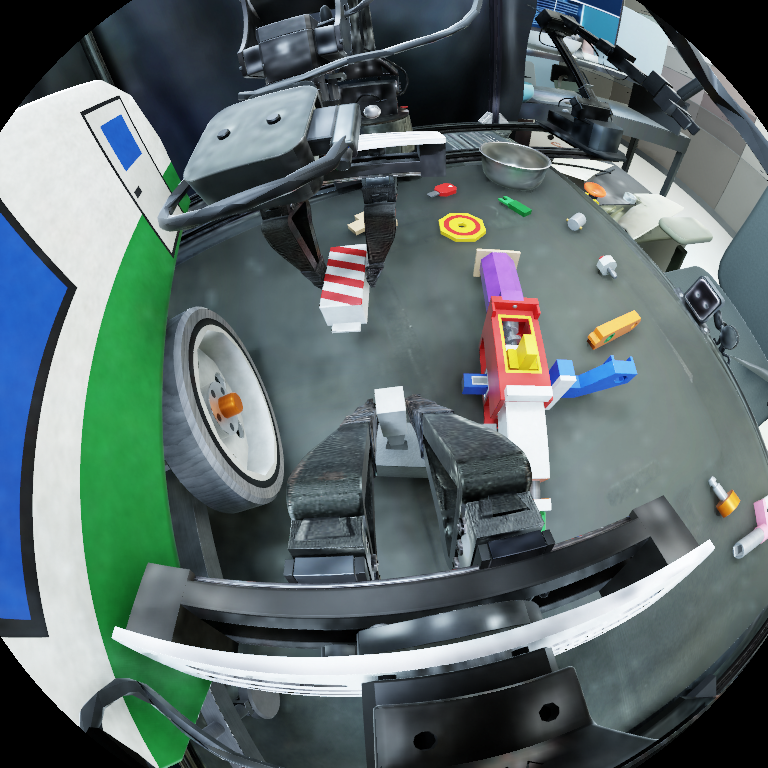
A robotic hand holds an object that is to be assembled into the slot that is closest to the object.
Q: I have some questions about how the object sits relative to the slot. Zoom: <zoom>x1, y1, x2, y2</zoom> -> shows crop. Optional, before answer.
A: <zoom>350, 390, 450, 490</zoom>
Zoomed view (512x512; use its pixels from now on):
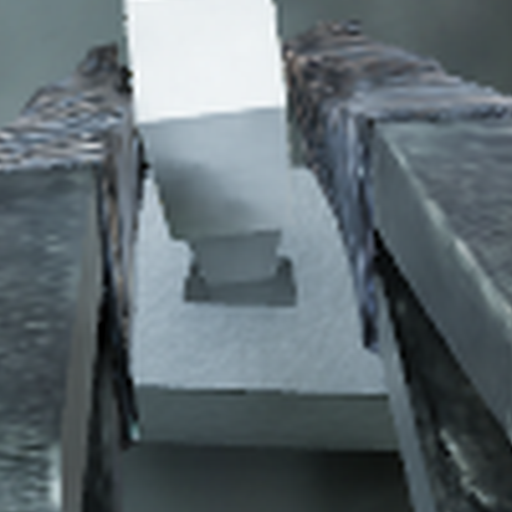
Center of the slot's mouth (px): [240, 280]
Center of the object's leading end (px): [239, 266]
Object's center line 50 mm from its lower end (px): [214, 117]
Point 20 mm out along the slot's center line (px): [228, 236]
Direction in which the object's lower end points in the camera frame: [0.08, 0.45, 0.89]
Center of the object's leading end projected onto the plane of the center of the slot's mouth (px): [246, 293]

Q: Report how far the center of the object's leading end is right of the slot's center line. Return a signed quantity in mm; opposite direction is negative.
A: 0.3

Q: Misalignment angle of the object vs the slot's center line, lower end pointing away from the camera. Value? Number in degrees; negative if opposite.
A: 0

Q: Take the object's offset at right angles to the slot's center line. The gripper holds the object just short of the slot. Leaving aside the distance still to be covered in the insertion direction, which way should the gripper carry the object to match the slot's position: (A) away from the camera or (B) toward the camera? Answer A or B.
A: A

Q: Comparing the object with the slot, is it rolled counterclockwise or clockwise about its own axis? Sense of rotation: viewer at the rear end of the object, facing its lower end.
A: Counterclockwise

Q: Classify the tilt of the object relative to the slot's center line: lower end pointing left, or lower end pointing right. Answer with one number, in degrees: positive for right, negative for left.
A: -1
